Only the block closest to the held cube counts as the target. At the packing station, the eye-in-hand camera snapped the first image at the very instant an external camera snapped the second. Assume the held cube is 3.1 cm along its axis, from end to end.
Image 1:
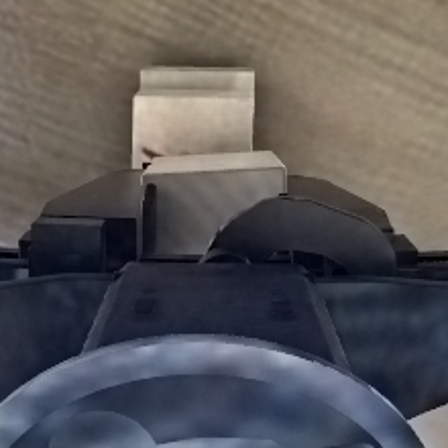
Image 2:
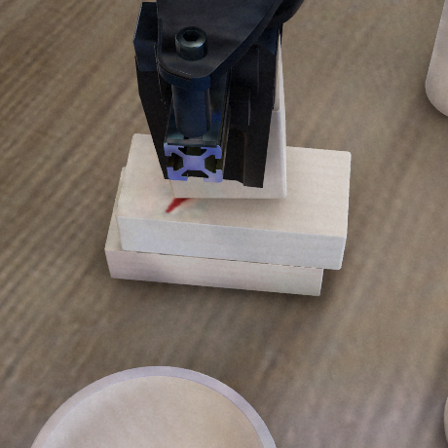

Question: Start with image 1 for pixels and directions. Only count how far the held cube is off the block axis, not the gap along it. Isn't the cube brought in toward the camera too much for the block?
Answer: Yes
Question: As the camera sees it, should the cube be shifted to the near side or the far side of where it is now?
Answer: the far side
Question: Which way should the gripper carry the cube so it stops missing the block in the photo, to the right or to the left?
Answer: It should carry it to the left.
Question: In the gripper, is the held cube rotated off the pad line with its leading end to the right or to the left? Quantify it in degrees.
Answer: 0°
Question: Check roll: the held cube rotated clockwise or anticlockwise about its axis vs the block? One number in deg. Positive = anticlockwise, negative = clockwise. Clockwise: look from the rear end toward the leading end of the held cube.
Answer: 3
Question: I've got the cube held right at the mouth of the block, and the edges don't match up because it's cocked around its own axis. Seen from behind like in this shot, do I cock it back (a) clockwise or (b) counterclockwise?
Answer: a
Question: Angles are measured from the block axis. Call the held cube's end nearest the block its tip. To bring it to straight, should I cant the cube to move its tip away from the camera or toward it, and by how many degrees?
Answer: Tip toward the camera, 5°
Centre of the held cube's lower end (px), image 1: [212, 214]
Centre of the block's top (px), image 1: [190, 217]
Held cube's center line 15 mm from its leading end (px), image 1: [212, 227]
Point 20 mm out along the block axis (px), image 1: [186, 242]
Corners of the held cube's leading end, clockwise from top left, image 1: [151, 152], [272, 150], [273, 274], [154, 275]
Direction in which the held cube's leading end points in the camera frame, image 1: [0.01, 0.04, 1.00]
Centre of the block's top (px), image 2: [236, 182]
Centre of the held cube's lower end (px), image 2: [230, 156]
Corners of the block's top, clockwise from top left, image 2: [132, 131], [352, 150], [347, 237], [112, 216]
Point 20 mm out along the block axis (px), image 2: [235, 130]
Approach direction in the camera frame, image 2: [-0.03, 0.54, 0.84]
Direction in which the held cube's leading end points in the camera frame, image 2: [0.06, 0.55, 0.84]
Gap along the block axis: 4 mm
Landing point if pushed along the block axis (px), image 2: [230, 165]
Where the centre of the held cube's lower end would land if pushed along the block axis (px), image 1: [213, 210]
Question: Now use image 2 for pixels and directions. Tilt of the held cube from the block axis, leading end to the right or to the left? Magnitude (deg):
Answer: Right, 5°
